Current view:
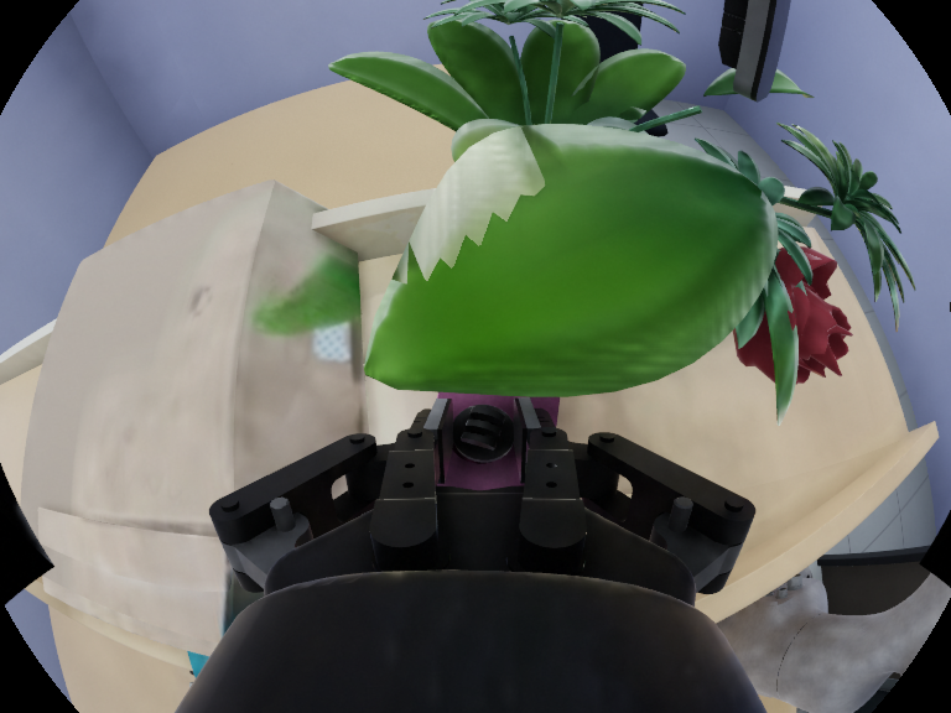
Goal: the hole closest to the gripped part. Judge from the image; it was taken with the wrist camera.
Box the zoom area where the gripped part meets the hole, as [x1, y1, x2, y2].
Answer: [420, 360, 570, 510]
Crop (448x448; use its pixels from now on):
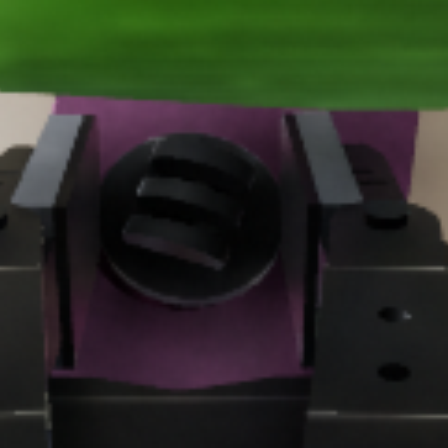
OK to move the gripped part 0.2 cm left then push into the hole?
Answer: Yes. It's already straight, so go ahead.
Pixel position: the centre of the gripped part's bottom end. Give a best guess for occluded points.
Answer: [190, 225]
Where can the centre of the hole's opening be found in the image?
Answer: [179, 224]
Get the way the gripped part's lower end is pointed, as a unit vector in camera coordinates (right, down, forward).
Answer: [0.03, 0.43, 0.90]
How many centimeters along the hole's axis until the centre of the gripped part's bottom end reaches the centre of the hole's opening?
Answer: Can't tell exactly from nearly end-on: about 0 to 1.1 cm. A side view would settle it.
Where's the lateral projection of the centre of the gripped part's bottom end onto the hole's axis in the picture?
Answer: [179, 222]
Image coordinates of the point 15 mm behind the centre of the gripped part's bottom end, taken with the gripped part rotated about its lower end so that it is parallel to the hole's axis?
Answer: [190, 203]
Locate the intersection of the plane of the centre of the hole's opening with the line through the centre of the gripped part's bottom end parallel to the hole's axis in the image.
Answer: [190, 227]
